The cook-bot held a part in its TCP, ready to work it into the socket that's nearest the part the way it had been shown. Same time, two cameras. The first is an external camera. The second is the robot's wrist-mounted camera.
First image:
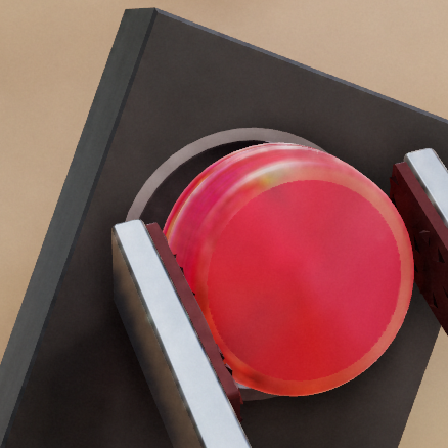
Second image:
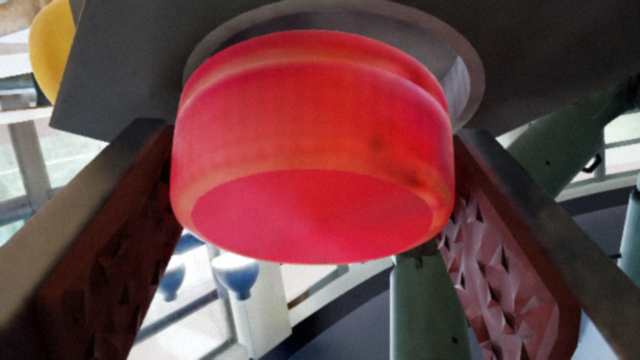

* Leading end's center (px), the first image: x=272, y=262
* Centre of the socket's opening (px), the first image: x=250, y=265
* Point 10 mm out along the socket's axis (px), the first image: x=267, y=271
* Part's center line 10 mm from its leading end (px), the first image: x=291, y=273
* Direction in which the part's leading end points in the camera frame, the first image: [-0.26, -0.18, 0.95]
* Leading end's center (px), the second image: x=314, y=126
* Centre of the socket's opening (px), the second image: x=332, y=107
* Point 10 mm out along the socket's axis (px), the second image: x=332, y=162
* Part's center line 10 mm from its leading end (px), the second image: x=313, y=182
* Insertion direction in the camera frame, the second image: [0.01, -0.92, 0.40]
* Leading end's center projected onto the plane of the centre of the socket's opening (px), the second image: x=314, y=106
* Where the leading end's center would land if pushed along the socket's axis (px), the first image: x=266, y=260
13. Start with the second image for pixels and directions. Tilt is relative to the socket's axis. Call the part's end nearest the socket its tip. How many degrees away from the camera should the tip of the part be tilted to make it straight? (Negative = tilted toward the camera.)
-5°
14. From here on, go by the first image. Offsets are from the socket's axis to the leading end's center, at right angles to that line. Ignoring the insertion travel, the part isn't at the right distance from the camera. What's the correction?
Bring it closer to the camera.
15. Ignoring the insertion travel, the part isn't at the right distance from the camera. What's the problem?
It's too far from the camera.
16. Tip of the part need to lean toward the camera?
No
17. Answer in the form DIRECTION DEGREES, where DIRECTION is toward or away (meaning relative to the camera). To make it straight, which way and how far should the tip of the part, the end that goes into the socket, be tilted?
away 2
